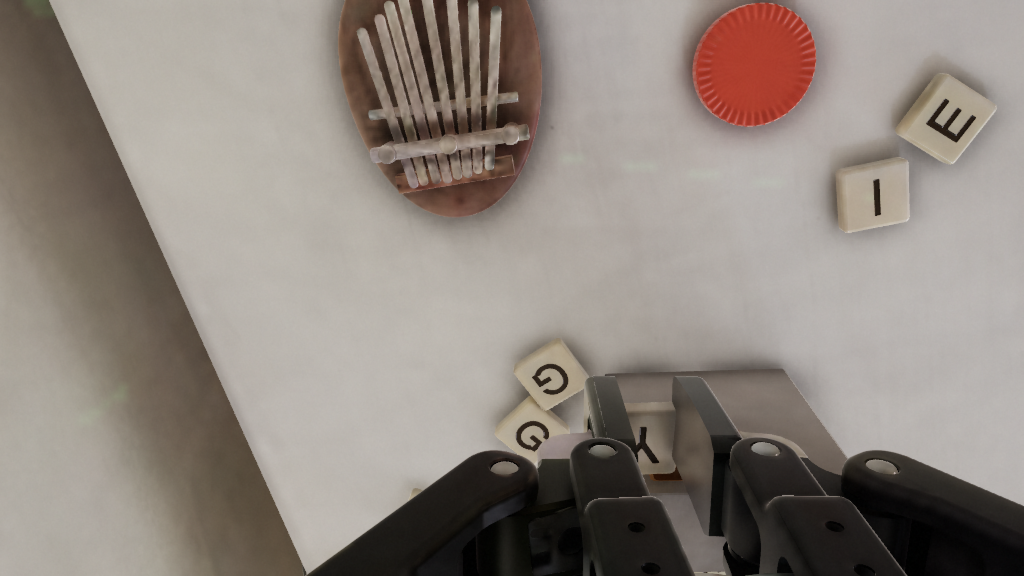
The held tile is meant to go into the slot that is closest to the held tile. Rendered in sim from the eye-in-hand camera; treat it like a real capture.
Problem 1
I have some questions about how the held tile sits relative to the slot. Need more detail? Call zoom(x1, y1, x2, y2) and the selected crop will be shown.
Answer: zoom(520, 276, 820, 576)
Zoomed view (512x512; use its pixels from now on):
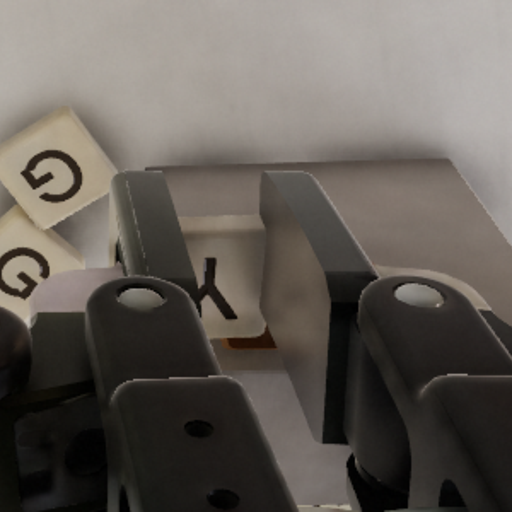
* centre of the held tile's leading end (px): (199, 332)
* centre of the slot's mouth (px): (294, 335)
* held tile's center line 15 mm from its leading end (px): (205, 248)
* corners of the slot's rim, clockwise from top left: (223, 325), (358, 322), (368, 346), (229, 349)
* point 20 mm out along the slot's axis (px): (300, 220)
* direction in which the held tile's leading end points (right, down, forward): [0.01, 0.92, 0.39]
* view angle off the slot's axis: 55°
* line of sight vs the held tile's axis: 53°
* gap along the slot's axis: 2 mm
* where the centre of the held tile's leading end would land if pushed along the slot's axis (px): (199, 341)
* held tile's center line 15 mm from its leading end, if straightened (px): (200, 246)

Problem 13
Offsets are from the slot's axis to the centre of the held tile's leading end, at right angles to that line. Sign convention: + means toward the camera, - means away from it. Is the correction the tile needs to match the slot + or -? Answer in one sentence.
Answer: The correction is -.

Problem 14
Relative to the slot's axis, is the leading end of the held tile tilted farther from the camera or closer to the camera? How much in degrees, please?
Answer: farther, 1°

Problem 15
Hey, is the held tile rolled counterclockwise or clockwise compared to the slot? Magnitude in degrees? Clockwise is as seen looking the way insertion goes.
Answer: counterclockwise, 5°

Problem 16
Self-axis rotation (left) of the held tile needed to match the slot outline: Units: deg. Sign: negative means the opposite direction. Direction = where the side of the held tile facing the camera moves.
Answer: 5
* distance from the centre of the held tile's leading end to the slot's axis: 14 mm
